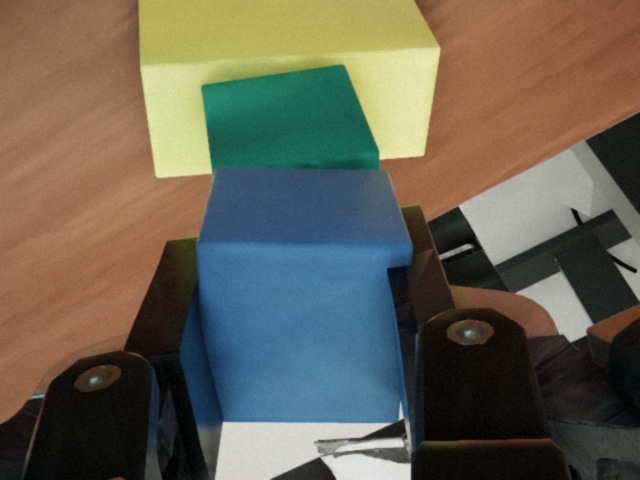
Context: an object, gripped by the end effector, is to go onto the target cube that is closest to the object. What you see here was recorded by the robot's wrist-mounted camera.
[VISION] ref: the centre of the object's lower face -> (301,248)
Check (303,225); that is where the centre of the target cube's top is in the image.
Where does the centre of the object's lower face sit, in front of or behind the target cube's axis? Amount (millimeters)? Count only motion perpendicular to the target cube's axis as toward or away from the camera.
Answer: 2 mm in front
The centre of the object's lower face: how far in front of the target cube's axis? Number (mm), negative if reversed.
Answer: 2
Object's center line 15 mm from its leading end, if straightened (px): (316,312)
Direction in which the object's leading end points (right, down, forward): [-0.03, -0.43, 0.90]
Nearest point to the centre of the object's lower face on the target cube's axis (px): (311,255)
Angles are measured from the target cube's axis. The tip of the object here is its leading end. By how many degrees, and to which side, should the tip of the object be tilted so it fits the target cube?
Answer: 5° to the left
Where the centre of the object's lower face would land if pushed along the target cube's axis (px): (293,217)
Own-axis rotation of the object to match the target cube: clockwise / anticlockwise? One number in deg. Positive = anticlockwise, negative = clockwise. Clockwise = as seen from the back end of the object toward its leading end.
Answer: 7
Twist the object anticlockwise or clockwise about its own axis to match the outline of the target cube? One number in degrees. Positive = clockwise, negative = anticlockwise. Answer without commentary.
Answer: -7
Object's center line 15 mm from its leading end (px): (301,290)
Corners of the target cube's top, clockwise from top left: (211,176), (381,149), (381,266), (234,292)
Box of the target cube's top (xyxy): [211, 149, 381, 292]
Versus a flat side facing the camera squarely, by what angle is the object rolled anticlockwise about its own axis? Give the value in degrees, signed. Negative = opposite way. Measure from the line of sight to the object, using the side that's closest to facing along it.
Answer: -2
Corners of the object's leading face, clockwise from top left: (214,165), (389,168), (378,322), (220,321)
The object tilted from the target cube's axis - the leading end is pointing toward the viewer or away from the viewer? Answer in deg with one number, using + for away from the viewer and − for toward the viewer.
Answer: 19
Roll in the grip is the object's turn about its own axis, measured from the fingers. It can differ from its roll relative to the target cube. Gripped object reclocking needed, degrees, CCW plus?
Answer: +9°
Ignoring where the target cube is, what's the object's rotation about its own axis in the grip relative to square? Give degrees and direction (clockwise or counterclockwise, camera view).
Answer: 9° clockwise
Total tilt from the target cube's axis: 20°
